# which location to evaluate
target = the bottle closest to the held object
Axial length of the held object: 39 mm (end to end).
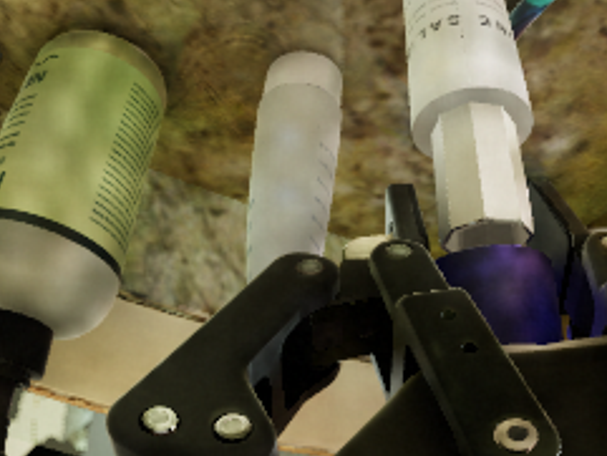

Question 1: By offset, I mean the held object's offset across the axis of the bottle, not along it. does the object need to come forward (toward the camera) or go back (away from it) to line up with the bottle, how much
forward, 6.5 mm

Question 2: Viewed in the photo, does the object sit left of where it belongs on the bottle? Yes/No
Yes

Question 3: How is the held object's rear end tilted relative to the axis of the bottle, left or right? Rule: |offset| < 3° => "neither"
neither

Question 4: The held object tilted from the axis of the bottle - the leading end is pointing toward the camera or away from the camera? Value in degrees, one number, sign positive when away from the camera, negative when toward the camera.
0

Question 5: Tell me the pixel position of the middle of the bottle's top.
[487, 241]

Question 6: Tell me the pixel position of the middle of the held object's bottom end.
[483, 277]

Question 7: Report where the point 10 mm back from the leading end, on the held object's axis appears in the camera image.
[487, 313]

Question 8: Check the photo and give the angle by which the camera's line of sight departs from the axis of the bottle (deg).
62°

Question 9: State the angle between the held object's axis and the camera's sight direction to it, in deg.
65°

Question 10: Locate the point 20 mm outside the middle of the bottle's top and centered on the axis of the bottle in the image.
[495, 315]

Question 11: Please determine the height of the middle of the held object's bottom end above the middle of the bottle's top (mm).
6.6 mm

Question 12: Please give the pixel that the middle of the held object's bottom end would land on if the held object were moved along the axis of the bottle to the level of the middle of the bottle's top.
[481, 254]
